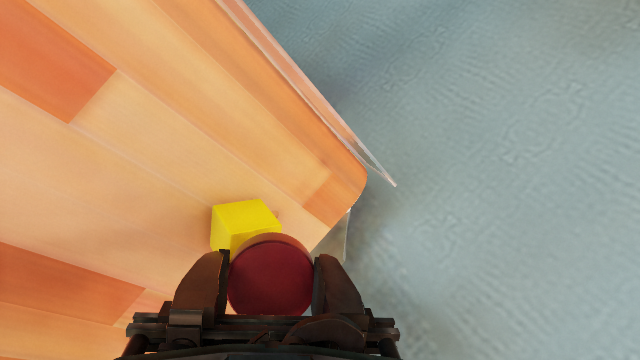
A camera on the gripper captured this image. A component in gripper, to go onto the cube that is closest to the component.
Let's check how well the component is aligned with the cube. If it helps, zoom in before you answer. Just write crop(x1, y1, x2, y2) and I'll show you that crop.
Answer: crop(200, 160, 340, 300)
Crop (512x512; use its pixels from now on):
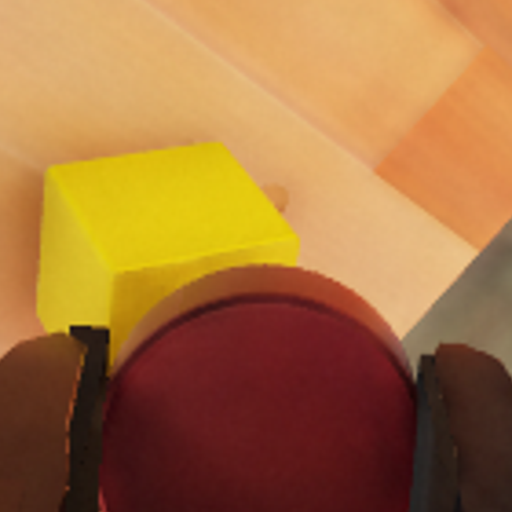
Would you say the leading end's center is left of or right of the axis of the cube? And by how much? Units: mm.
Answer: right, 1.2 mm
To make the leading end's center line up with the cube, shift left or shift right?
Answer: left
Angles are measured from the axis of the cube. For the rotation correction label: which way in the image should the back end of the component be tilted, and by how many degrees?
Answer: Right, 12°
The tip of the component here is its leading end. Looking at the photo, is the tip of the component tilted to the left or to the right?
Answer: To the right.
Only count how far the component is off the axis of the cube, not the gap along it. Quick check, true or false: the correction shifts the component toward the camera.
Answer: False
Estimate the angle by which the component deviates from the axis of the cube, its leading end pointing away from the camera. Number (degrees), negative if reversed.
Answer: 33
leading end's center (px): (262, 410)
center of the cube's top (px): (201, 335)
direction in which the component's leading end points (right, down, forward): [-0.12, -0.13, 0.98]
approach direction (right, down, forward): [-0.52, -0.48, 0.71]
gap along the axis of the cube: 20.0 mm
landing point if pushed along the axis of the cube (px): (202, 321)
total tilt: 35 degrees
